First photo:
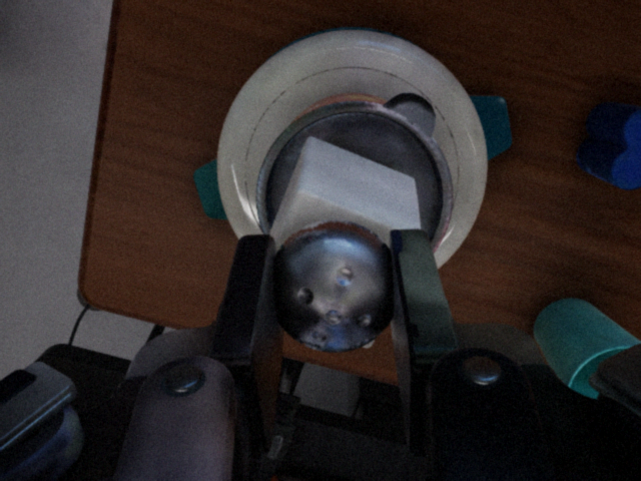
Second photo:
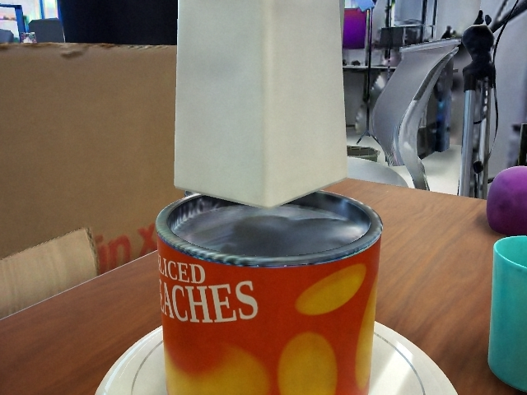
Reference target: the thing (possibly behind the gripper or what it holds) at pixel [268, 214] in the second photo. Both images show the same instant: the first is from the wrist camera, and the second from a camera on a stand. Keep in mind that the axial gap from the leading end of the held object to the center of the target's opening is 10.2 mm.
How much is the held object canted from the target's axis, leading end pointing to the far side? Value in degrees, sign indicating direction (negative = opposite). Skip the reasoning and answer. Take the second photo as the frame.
0
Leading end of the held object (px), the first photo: [340, 208]
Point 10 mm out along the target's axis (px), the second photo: [269, 181]
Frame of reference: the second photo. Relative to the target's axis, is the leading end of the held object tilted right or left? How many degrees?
Right, 2 degrees
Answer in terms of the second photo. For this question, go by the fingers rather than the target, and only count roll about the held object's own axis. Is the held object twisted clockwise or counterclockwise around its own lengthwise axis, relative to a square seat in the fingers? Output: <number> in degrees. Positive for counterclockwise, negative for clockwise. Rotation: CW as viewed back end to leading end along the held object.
-25
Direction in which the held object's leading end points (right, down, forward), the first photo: [0.05, -0.27, 0.96]
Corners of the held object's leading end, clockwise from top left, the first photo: [308, 134], [416, 178], [370, 278], [267, 237]
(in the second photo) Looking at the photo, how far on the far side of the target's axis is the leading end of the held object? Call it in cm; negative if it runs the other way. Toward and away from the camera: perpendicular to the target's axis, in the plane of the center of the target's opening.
-0.38
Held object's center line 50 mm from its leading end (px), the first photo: [336, 256]
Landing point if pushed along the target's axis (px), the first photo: [340, 200]
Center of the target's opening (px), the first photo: [353, 202]
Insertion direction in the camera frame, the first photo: [0.05, -0.31, 0.95]
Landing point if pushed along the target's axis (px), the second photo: [262, 219]
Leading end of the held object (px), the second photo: [262, 184]
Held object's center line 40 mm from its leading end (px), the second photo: [256, 32]
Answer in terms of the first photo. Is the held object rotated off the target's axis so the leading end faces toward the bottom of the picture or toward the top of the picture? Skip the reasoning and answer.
Down
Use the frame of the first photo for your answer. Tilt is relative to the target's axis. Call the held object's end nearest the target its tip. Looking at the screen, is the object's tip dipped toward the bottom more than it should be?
Yes
